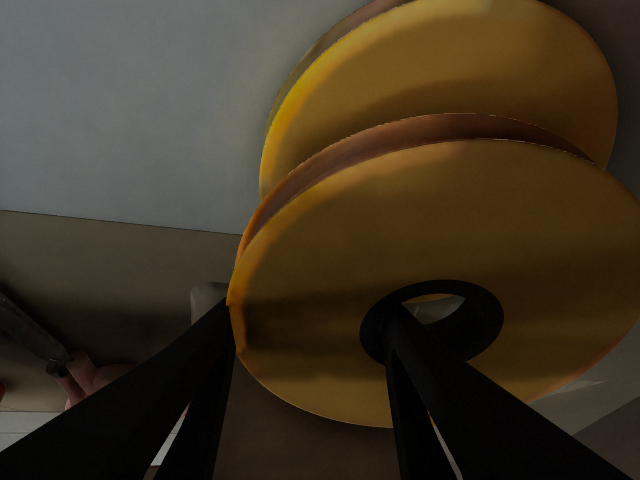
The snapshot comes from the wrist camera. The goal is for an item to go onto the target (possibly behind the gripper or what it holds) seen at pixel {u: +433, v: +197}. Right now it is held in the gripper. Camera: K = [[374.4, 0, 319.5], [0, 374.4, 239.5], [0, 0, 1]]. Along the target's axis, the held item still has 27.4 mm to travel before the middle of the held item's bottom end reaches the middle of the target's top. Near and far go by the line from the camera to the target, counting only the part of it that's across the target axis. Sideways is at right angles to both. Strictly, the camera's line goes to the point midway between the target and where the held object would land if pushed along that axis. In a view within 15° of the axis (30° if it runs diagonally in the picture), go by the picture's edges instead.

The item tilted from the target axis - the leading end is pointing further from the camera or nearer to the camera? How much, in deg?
7° further
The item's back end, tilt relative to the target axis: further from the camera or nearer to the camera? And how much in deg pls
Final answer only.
7° nearer
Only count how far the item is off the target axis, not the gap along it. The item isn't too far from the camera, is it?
Yes, it is.
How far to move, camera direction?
13 mm toward the camera.
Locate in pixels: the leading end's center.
(419, 293)
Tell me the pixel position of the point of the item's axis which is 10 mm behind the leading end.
(426, 316)
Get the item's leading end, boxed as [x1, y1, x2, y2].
[234, 113, 619, 391]
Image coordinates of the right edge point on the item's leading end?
(621, 227)
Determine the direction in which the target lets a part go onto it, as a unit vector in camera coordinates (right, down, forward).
[-0.07, -0.68, 0.73]
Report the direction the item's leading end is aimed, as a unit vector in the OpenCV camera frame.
[-0.01, -0.61, 0.79]
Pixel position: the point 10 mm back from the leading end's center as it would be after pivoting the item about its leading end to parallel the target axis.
(427, 318)
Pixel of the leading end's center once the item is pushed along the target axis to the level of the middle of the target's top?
(400, 237)
